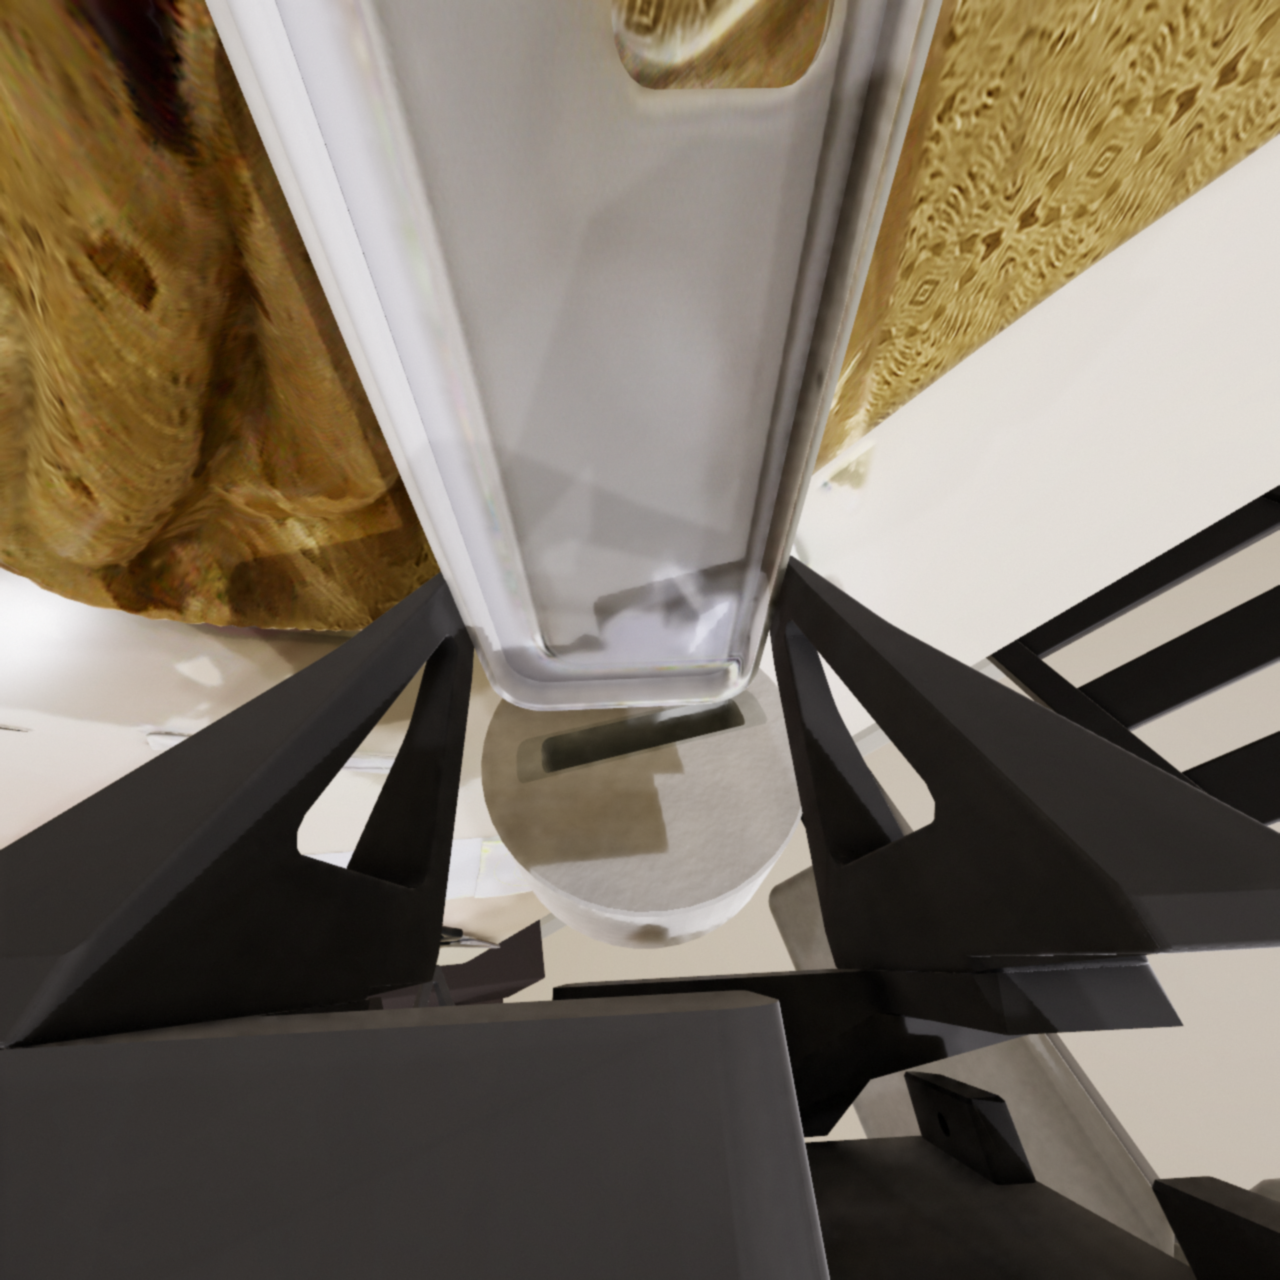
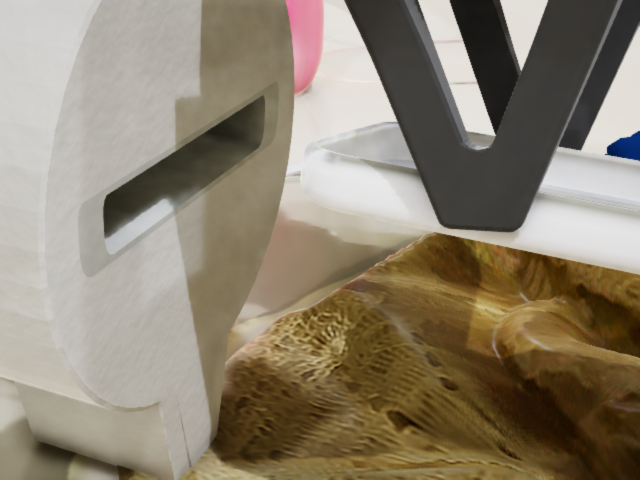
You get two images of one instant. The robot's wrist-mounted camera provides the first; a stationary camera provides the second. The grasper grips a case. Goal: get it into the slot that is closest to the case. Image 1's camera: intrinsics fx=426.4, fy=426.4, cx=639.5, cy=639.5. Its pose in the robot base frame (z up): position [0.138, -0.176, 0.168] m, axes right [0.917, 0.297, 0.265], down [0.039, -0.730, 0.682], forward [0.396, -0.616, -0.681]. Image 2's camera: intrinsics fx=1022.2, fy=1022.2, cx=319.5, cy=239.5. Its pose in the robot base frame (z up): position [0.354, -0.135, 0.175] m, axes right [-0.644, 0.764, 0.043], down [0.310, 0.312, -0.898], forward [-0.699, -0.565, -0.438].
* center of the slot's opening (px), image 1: (644, 731)
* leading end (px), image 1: (626, 695)
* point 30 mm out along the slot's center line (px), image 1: (646, 679)
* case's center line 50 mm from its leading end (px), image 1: (618, 551)
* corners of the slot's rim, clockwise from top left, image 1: (538, 739), (732, 695), (747, 724), (543, 774)
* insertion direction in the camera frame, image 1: [0.00, 0.71, 0.71]
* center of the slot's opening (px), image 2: (195, 166)
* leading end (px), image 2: (341, 152)
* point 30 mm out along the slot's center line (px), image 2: (315, 191)
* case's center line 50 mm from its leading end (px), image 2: (566, 195)
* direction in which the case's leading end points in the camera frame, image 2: [-0.93, -0.20, 0.31]
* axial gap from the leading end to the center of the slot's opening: 33 mm
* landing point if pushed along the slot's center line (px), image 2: (211, 128)
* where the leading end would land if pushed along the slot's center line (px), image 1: (628, 753)
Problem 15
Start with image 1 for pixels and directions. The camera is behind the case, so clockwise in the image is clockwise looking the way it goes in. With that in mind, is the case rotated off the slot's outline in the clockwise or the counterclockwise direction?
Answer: It's rotated off in the clockwise direction.
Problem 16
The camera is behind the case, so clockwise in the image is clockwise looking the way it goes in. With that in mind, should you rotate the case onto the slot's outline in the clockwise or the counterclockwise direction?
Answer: Rotate it in the counterclockwise direction.
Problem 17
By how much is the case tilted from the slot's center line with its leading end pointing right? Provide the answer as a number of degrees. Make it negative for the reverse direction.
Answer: 1
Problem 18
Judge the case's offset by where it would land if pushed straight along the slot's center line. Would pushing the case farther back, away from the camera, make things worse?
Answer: No
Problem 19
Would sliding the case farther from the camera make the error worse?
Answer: No
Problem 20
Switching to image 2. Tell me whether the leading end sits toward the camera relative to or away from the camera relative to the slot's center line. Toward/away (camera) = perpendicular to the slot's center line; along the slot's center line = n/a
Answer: away
